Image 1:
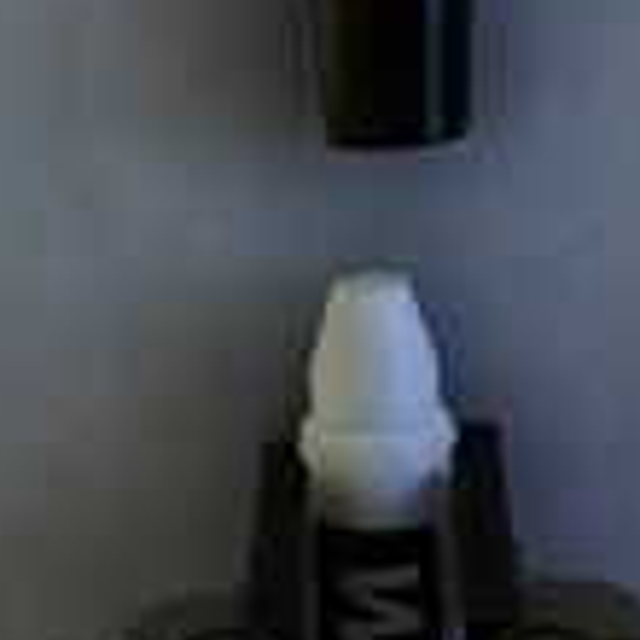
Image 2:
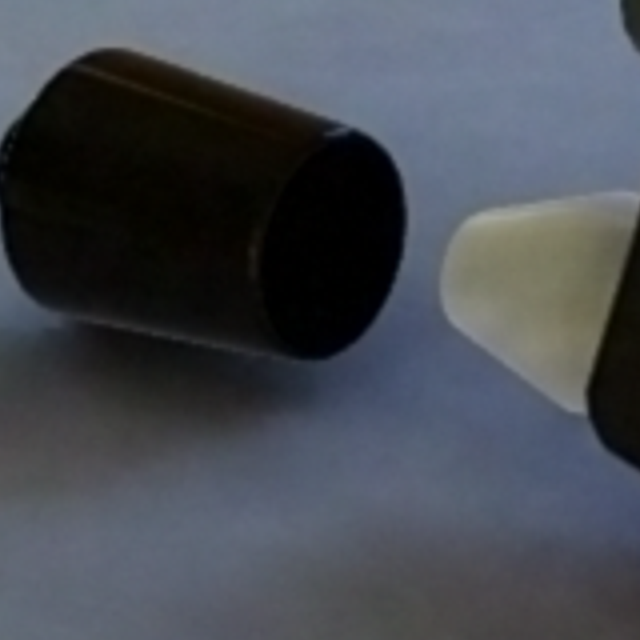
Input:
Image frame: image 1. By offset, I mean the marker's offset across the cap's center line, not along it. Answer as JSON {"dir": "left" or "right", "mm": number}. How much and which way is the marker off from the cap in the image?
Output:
{"dir": "left", "mm": 4}
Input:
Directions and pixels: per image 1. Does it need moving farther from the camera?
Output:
Yes.
